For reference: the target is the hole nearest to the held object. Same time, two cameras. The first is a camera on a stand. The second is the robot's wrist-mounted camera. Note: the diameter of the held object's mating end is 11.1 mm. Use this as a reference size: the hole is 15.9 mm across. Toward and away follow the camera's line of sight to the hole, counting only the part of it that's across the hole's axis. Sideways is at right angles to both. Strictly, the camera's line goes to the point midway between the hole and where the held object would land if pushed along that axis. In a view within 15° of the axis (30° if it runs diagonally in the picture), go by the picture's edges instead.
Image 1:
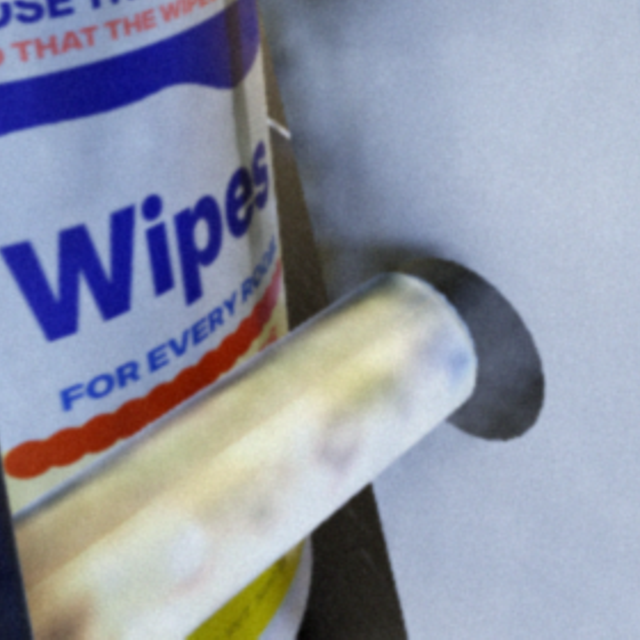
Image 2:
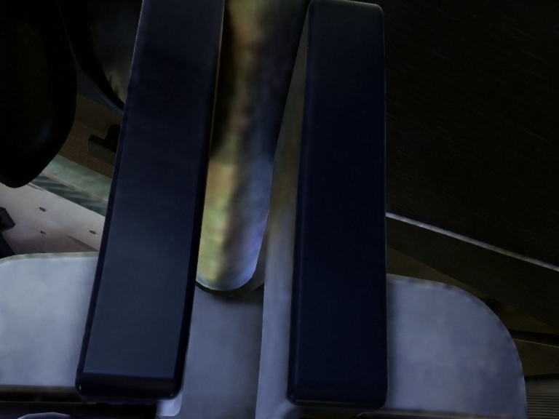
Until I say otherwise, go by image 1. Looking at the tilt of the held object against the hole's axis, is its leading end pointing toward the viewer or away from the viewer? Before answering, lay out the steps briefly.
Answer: If it were straight, the held object would be seen about 54° from end-on
It's seen about 61° from end-on
Its rear end leans 61 - 54 = 7° away from the viewer, so its leading end points toward the viewer
Final answer: toward

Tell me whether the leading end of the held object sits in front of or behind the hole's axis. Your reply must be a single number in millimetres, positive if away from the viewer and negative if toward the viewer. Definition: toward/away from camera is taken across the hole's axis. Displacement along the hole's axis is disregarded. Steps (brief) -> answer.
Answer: Image 1: leading end at [429, 330], hole at [460, 350]
Image 2: leading end at [221, 264], hole at [228, 254]
Let g be the gap along the axis, d the offset away from image 1's camera, and s the offset downward in image 1
s ≈ -2.6 mm
In image 1 it looks 0.8 mm out along the axis: 0.8 g + 0.6 d + 0.01 s = 0.8
In image 2 it looks -1.3 mm across the axis (right is positive): 0.89 d - 0.45 s = -1.3
Solving: g = 3.1 mm, d = -2.8 mm
Final answer: -2.8
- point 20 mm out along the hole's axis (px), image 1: [251, 523]
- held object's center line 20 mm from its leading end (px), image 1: [182, 515]
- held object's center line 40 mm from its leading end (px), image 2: [250, 76]
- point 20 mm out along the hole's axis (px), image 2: [224, 185]
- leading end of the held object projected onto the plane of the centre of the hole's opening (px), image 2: [222, 273]
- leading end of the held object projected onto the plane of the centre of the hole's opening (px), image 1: [457, 309]

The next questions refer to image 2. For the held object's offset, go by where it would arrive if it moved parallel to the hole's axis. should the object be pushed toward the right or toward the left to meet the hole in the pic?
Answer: toward the right

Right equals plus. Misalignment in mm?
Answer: -1.4 mm
